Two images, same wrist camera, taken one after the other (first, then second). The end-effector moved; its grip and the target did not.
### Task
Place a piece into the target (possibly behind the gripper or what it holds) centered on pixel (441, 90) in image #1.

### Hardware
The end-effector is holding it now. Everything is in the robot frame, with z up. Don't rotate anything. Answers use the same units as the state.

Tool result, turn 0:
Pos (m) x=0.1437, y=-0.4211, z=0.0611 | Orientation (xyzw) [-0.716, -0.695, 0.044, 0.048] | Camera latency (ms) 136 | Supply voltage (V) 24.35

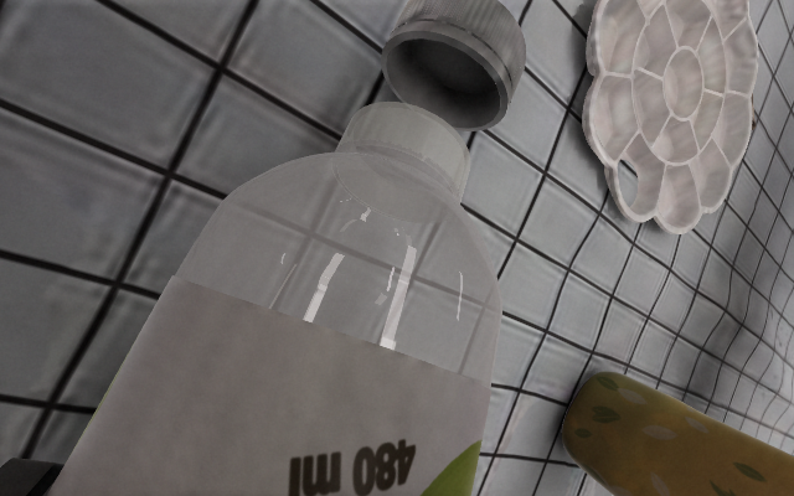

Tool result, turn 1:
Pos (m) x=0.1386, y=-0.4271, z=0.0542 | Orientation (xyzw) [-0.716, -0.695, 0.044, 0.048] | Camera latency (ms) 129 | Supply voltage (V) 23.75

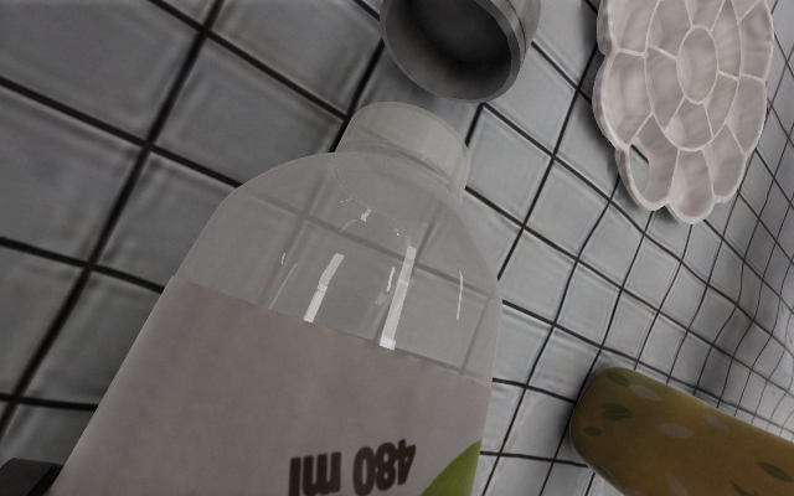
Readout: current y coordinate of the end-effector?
-0.4271
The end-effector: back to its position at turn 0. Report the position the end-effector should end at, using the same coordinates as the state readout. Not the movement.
x=0.1437, y=-0.4211, z=0.0611
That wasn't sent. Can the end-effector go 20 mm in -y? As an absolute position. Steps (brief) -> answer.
Now at x=0.1386, y=-0.4271, z=0.0542
Move by x=0.0000, y=-0.0200, z=0.0000
x: 0.1386 + 0.0000 = 0.1386
y: -0.4271 - 0.0200 = -0.4471
z: 0.0542 + 0.0000 = 0.0542
Answer: x=0.1386, y=-0.4471, z=0.0542
